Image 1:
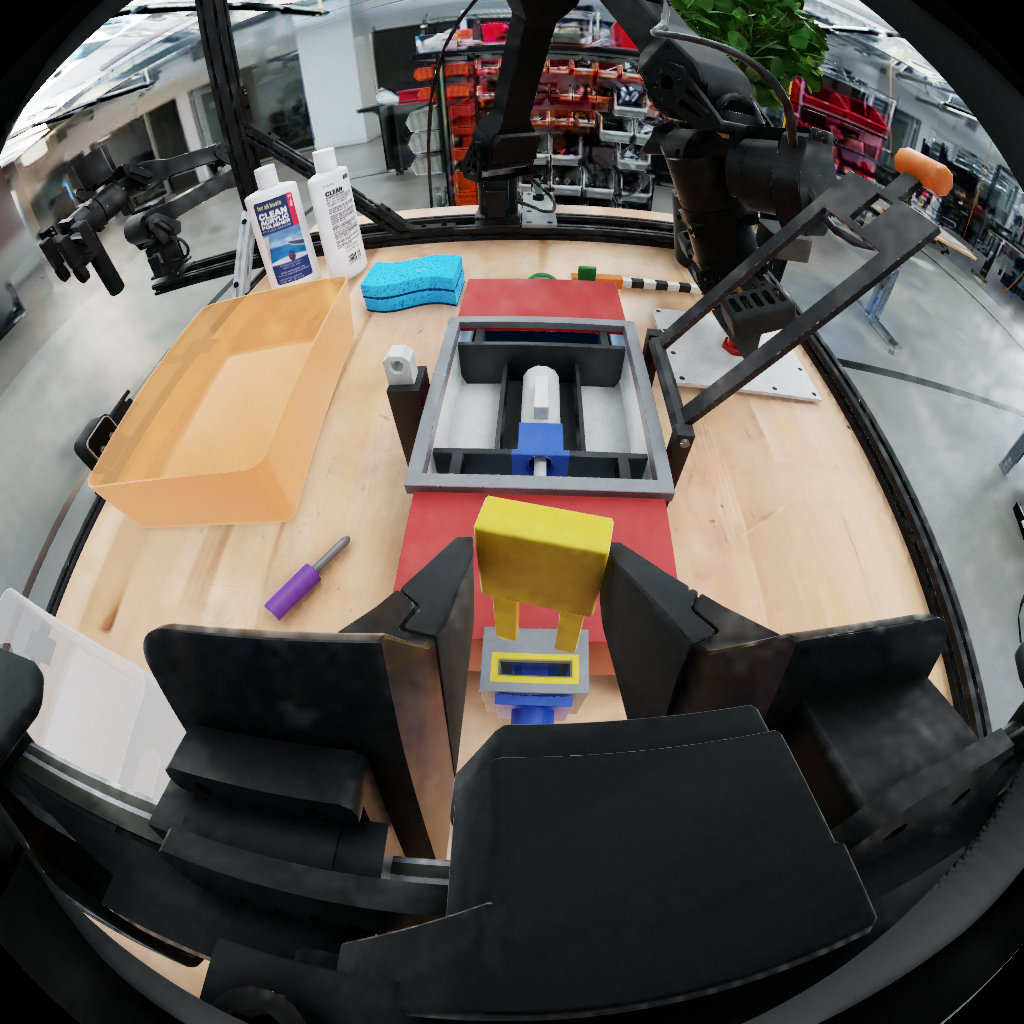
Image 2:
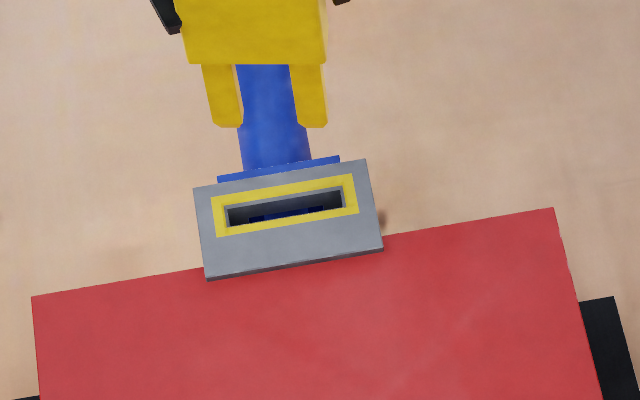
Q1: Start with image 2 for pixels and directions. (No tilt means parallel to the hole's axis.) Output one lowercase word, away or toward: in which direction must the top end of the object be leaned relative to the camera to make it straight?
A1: away
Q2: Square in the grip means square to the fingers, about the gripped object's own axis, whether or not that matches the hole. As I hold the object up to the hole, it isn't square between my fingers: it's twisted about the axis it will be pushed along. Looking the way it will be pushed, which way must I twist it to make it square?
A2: Counterclockwise
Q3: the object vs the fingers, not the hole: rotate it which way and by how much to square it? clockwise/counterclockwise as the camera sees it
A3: counterclockwise, 15.2°
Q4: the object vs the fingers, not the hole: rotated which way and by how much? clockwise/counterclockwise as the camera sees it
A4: clockwise, 15.2°
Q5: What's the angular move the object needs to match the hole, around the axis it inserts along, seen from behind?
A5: 11.7 degrees counterclockwise
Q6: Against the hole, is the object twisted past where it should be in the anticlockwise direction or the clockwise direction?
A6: clockwise
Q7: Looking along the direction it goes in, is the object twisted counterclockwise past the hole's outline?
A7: No.
